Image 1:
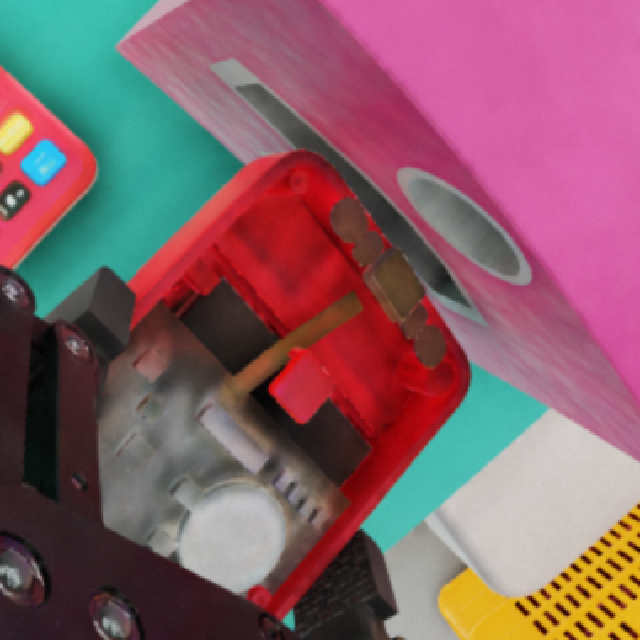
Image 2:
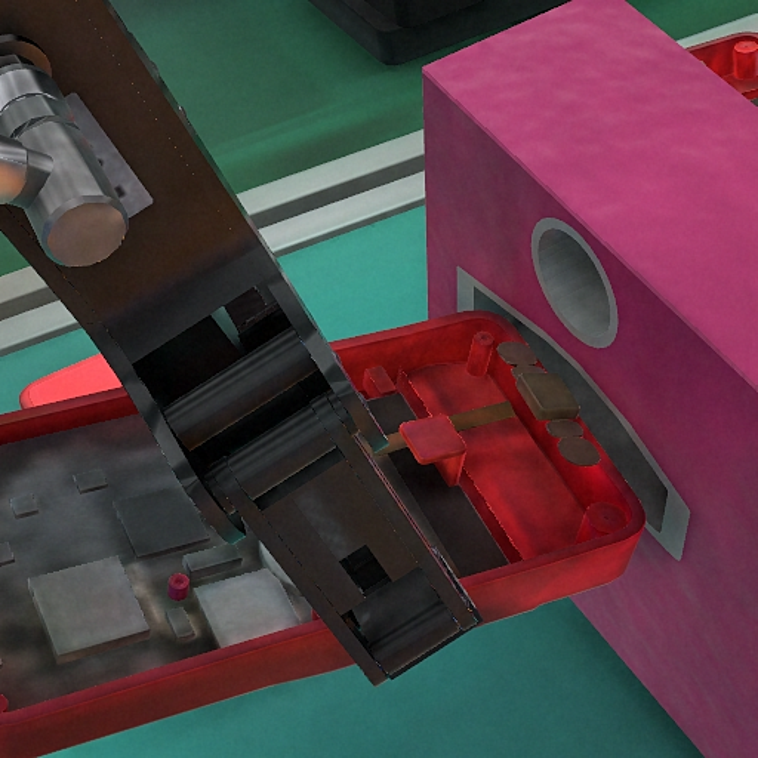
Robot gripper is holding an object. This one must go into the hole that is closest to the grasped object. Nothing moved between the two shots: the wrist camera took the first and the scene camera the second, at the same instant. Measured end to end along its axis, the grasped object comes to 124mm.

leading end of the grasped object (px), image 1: (391, 263)
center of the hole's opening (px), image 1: (367, 201)
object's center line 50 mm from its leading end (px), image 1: (214, 464)
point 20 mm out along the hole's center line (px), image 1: (298, 279)
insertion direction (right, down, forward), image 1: [0.65, -0.75, -0.12]
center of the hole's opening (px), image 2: (564, 395)
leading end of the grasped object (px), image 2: (570, 425)
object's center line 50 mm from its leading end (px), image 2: (332, 486)
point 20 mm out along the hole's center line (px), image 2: (481, 440)
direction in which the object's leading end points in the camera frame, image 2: [0.90, -0.21, 0.39]
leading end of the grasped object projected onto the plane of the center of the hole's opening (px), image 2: (596, 410)
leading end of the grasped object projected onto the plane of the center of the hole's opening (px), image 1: (412, 239)
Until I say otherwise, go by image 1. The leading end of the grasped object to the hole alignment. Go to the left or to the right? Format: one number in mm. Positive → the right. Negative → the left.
-11.1
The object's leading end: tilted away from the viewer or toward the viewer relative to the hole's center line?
away
